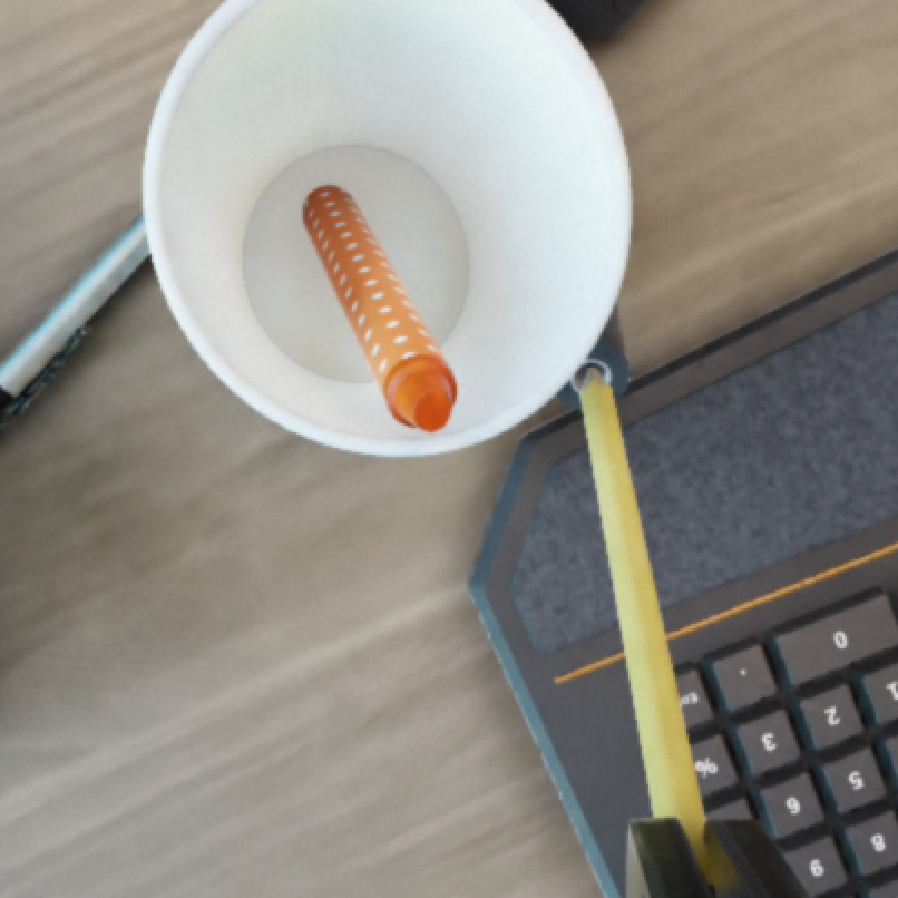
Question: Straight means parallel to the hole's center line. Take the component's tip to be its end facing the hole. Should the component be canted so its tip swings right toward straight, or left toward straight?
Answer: Right
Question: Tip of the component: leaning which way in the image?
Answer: Left
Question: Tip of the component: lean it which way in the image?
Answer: Right
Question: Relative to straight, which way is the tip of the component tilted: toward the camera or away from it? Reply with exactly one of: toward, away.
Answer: away
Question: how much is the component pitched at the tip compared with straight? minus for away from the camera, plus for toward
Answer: -4°
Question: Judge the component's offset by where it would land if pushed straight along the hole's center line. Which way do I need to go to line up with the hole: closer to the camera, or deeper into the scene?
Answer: Deeper into the scene.
